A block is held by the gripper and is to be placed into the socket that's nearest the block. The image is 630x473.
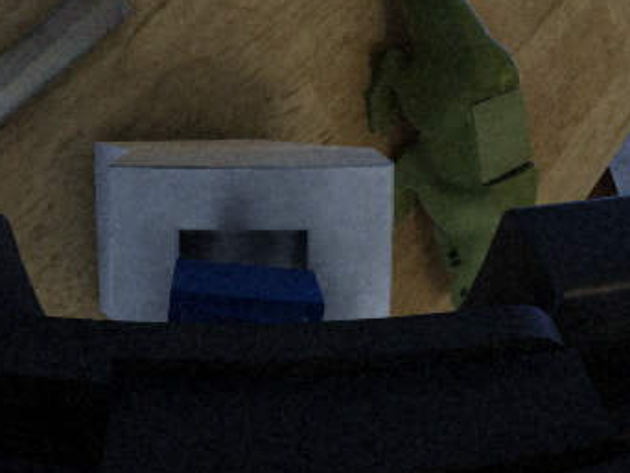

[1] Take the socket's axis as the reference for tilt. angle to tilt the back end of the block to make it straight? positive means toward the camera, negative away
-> +5°
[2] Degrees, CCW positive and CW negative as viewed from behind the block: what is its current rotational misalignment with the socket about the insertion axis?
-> -7°
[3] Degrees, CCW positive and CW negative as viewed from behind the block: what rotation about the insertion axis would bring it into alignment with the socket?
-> 7°
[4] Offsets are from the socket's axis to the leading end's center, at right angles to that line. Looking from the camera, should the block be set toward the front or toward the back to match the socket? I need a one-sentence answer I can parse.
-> It should be set toward the front.
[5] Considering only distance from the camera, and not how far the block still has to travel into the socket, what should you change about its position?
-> Move it closer to the camera
